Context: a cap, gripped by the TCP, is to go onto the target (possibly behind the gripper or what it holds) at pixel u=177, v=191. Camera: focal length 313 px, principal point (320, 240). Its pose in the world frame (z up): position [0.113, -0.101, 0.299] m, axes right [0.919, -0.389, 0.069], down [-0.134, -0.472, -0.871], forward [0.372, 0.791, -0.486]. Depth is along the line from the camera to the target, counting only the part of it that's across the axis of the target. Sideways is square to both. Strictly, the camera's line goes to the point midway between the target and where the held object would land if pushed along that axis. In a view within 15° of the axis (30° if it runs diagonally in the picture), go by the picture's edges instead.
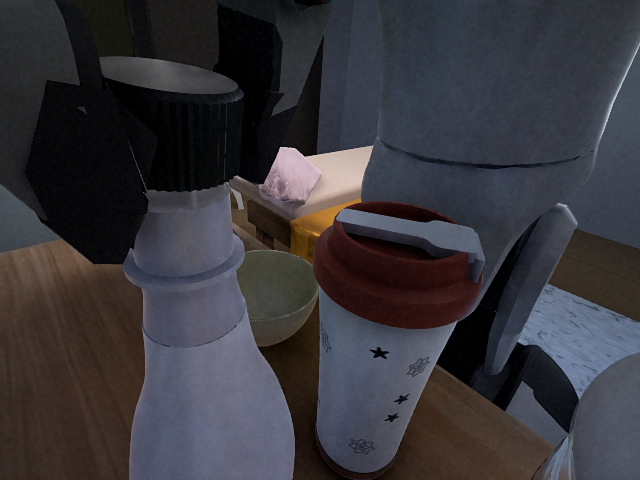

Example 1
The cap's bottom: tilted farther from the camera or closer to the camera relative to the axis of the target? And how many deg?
Farther, 9°
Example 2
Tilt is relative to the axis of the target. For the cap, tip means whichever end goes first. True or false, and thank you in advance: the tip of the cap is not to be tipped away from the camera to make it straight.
True
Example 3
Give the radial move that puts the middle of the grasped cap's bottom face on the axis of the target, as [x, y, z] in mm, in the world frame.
[-0.3, 0.2, 0.0]
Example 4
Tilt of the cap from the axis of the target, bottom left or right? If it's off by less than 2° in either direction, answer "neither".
Left
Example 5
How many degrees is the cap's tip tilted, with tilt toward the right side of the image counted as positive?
-5°
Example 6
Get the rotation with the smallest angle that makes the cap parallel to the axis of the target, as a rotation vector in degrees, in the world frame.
[-9, -5, 0]
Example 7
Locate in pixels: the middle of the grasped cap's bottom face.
(173, 161)
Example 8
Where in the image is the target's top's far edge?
(174, 176)
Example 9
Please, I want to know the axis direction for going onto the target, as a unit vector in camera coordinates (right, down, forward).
[-0.07, 0.87, 0.49]
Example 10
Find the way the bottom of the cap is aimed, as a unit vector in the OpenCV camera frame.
[-0.21, 0.80, 0.56]
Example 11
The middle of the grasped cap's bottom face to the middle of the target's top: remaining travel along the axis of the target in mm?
8.0 mm
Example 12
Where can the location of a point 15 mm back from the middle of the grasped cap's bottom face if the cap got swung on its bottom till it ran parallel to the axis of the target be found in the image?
(162, 94)
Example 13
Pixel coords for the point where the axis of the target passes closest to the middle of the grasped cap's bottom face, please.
(172, 160)
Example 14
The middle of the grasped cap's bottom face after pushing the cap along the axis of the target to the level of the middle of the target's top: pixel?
(178, 191)
